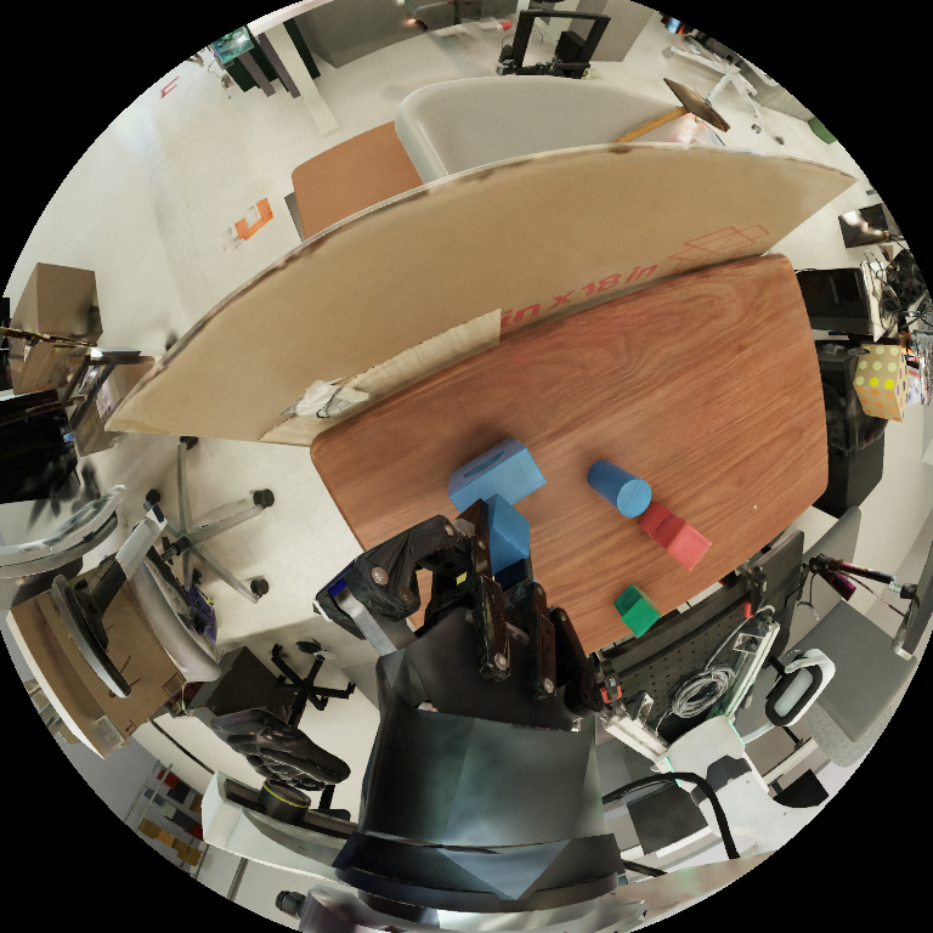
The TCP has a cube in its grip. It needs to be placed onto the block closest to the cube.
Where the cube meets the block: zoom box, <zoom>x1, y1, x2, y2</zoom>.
<zoom>390, 420, 620, 650</zoom>
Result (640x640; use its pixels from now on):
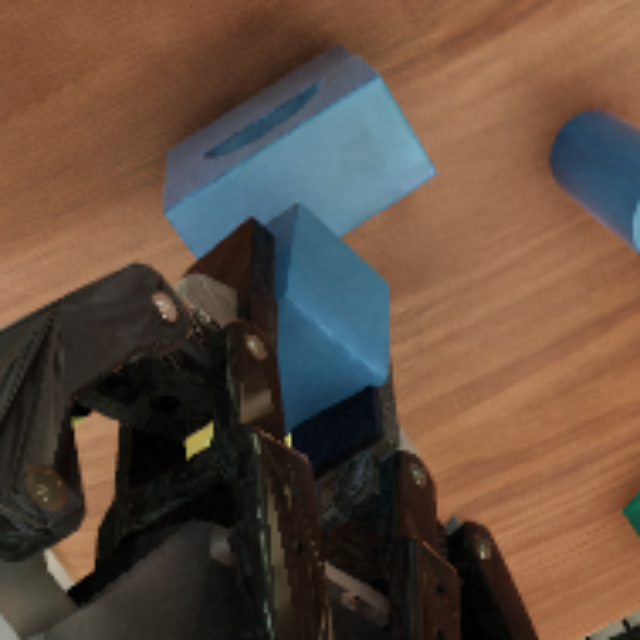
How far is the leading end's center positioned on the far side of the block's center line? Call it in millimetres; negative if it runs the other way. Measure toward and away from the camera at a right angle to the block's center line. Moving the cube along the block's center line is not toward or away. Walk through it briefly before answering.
Leading end at (294, 277), block at (302, 194)
Gap along the axis ≈ 25.7 mm
Pushed straight on, it lands at (283, 235)
Its miss has a component of 32.8 px away from the camera
Scale that way ≈ 3.96 px/mm
Offset = 32.8 / 3.96 = 8.3 mm
So: +8.3
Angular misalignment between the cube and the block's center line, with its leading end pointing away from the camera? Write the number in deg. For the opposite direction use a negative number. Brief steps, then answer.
Leading end at (294, 277)
20 mm back along its center line: (285, 342)
If it were straight, that would be at (306, 317)
The difference has a component of 20.6 px away from the camera
At about 4.55 px/mm, that's 20.6 / 4.55 = 4.5 mm
Its back end leans asin(4.5 / 20) = 13° that way, so its leading end points toward the camera
So: -13
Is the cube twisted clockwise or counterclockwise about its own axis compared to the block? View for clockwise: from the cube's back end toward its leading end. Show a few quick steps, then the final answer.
Across its leading end, its midline runs from (247, 236) to (339, 316)
Matched to the block, that would run from (258, 229) to (328, 321)
So it's rolled about 12° counterclockwise
So: counterclockwise
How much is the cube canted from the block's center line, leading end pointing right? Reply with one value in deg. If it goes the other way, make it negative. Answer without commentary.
+16
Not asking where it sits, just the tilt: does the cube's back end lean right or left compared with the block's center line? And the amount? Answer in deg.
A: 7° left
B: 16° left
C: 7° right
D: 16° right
B
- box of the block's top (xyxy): [161, 73, 441, 306]
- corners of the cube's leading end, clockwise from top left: (199, 270), (298, 199), (391, 283), (291, 346)
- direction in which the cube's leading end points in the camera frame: [0.16, -0.52, 0.84]
